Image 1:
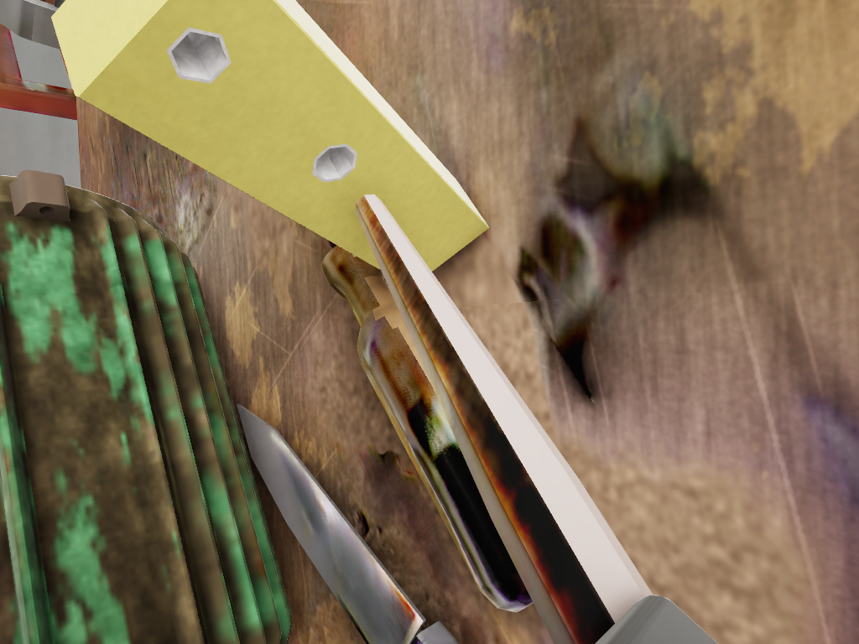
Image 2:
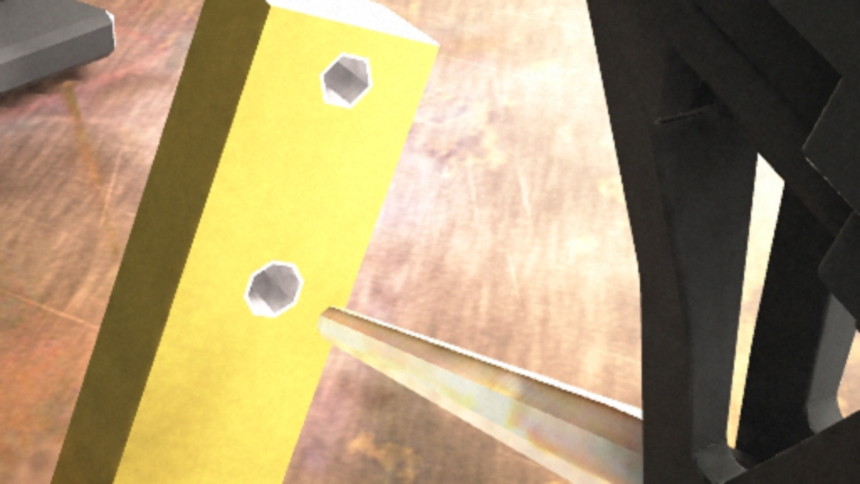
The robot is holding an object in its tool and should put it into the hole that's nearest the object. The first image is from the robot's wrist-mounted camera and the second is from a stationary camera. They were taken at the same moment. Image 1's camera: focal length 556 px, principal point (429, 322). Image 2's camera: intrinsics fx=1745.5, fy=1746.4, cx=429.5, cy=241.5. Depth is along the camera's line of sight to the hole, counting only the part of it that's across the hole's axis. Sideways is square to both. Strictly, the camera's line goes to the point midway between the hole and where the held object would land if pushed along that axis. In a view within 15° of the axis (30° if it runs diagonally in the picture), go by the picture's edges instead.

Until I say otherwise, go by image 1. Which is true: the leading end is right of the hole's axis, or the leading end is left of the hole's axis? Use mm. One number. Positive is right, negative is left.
2
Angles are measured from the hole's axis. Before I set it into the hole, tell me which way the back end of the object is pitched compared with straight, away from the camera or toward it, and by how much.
Toward the camera by 13°
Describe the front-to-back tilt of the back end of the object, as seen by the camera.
Leaning toward the camera
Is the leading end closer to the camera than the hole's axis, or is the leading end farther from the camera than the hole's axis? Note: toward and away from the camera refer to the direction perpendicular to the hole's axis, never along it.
Closer
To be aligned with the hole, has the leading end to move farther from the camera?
Yes
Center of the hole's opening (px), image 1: (335, 163)
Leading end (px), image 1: (368, 205)
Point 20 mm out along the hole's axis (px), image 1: (370, 226)
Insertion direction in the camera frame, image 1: [-0.45, -0.79, 0.41]
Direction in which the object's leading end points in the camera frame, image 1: [-0.39, -0.69, 0.61]
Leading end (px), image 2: (331, 323)
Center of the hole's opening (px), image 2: (274, 289)
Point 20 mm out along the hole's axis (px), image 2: (322, 341)
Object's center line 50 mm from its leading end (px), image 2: (517, 407)
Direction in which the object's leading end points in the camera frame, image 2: [-0.58, -0.20, 0.79]
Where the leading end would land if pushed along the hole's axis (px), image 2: (290, 278)
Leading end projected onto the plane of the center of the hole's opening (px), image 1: (336, 151)
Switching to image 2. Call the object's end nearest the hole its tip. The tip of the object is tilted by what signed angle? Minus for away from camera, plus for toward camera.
-4°
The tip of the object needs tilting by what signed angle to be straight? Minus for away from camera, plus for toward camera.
+4°
